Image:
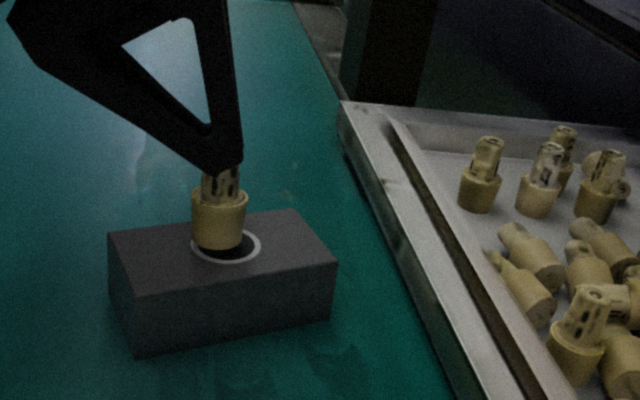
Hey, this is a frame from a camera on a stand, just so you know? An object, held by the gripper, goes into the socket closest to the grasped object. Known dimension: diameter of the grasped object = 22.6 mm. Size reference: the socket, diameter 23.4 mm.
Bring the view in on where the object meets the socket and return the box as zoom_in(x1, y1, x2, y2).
zoom_in(150, 160, 280, 290)
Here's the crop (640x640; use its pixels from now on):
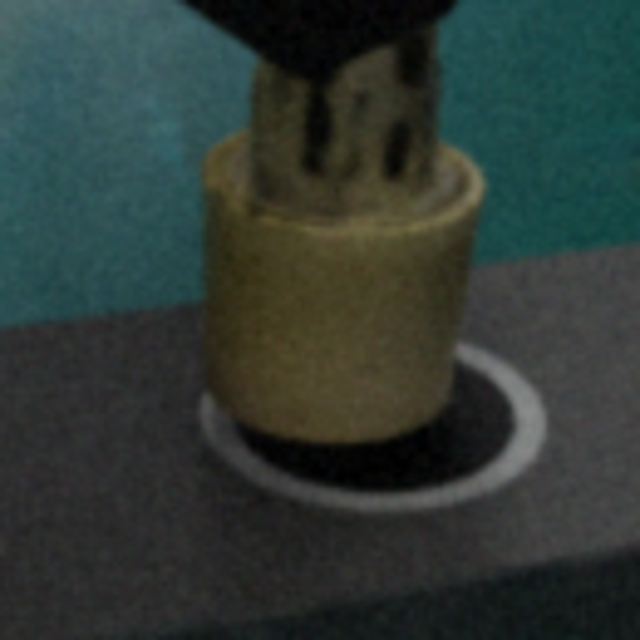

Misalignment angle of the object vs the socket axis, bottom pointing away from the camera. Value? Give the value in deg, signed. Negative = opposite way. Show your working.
Bottom at (327, 388)
20 mm back along its center line: (344, 166)
If it were straight, that would be at (341, 176)
The difference has a component of 10.8 px away from the camera
At about 6.11 px/mm, that's 10.8 / 6.11 = 1.8 mm
Its back end leans asin(1.8 / 20) = 5° that way, so its bottom points toward the camera
Answer: -5

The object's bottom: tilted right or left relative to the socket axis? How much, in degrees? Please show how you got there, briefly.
Bottom at (327, 388)
20 mm back along its center line: (344, 166)
If it were straight, that would be at (341, 176)
The difference has a component of 1.7 px right
At about 12.65 px/mm, that's 1.7 / 12.65 = 0.1 mm
Its back end leans asin(0.1 / 20) = 0° that way
Answer: 0 degrees
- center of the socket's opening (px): (374, 414)
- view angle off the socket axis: 57 degrees
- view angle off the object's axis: 62 degrees
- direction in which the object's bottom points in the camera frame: [-0.12, 0.91, 0.40]
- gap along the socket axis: 2.2 mm
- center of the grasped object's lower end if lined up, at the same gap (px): (376, 392)
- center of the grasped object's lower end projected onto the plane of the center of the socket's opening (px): (326, 411)
